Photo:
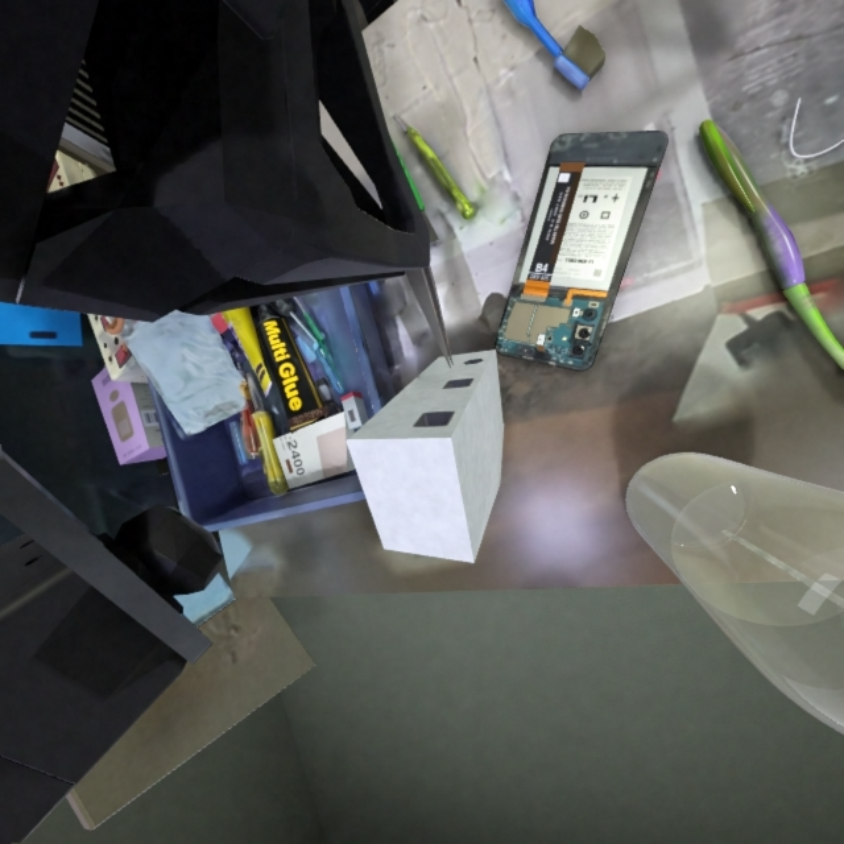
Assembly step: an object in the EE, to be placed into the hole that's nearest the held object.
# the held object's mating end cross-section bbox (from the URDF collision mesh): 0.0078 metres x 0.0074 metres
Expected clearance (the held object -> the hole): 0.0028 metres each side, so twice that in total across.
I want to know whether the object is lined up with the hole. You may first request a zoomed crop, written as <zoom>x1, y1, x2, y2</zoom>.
<zoom>360, 280, 500, 420</zoom>
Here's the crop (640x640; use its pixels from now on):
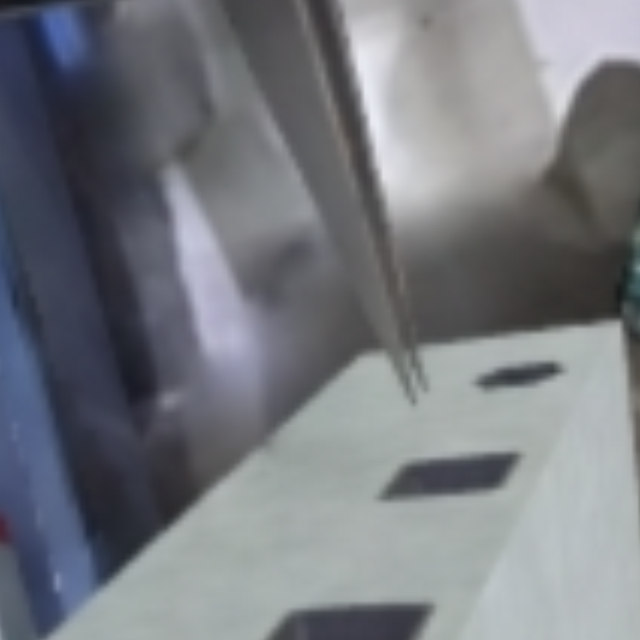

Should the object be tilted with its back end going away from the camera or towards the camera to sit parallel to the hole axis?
away

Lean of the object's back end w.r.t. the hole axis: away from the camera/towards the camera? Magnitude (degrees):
towards, 14 deg

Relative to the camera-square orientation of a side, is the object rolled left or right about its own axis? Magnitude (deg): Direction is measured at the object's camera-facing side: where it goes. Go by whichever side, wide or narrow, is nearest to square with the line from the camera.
Unclear from this view: somewhere between 64 deg left and 24 deg left. I'd look again from closer, or from another side.

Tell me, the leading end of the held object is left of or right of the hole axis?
left

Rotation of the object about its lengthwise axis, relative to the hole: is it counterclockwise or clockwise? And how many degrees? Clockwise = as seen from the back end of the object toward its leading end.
Hard to tell from this view: probably between 24 deg clockwise and 16 deg counterclockwise. A closer look or another angle would help.

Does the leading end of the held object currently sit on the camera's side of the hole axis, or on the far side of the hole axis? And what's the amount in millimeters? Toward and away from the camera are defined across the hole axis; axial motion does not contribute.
Unclear from this view: probably between 10 mm to the camera's side and 1 mm to the far side. I'd look again from closer, or from another side.

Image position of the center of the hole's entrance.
(451, 475)

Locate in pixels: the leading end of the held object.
(420, 398)

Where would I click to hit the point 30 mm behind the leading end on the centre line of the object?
(330, 141)

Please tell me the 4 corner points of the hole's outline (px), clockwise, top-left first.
(409, 462), (518, 452), (497, 489), (380, 499)

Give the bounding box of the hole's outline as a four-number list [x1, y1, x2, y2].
[380, 452, 518, 499]

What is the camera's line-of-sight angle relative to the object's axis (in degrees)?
62 deg

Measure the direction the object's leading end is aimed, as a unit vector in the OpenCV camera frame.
[0.35, 0.73, 0.58]

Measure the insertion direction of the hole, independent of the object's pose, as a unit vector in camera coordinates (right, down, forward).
[0.20, 0.90, 0.40]

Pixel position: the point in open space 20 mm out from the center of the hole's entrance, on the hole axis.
(423, 302)

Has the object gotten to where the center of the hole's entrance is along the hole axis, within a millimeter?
no

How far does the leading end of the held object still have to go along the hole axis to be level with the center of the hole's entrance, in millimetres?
10 mm

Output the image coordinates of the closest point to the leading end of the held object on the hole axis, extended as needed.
(437, 392)

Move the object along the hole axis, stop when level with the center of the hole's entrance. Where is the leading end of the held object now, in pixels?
(433, 481)
